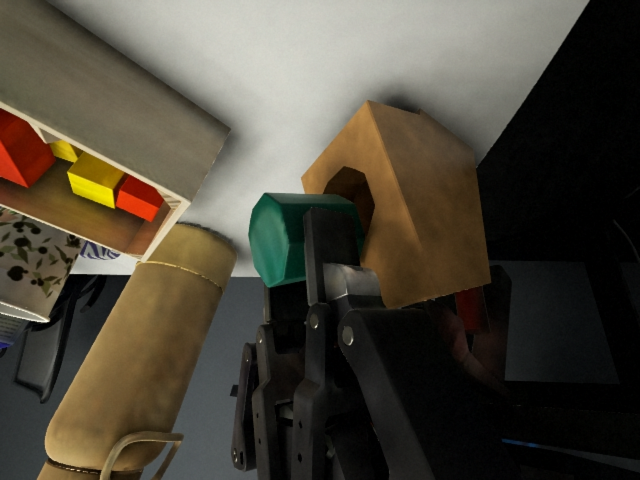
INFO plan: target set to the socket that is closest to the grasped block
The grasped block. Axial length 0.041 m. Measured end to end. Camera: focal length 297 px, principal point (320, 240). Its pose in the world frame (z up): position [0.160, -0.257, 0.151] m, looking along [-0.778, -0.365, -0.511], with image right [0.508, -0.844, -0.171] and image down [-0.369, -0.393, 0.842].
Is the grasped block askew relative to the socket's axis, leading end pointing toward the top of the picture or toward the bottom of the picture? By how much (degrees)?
up, 1°

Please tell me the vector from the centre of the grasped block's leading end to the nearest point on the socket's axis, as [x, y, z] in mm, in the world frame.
[6.6, 5.8, -10.8]

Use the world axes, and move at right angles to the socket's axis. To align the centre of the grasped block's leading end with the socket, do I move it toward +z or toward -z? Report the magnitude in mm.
-z, 11 mm

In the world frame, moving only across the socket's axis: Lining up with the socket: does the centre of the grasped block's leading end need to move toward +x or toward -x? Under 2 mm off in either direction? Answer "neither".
+x

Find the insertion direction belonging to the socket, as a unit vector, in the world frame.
[0.00, -0.88, -0.47]

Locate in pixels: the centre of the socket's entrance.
(344, 208)

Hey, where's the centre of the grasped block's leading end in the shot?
(338, 235)

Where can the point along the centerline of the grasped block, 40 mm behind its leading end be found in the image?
(266, 240)

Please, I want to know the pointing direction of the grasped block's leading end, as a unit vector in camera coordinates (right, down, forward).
[0.82, -0.06, 0.57]

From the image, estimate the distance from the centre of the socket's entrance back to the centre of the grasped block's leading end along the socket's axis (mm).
3 mm

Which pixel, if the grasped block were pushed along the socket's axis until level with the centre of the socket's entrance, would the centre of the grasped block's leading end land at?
(343, 235)

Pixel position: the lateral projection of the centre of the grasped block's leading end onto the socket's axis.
(339, 207)

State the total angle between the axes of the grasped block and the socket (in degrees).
1°
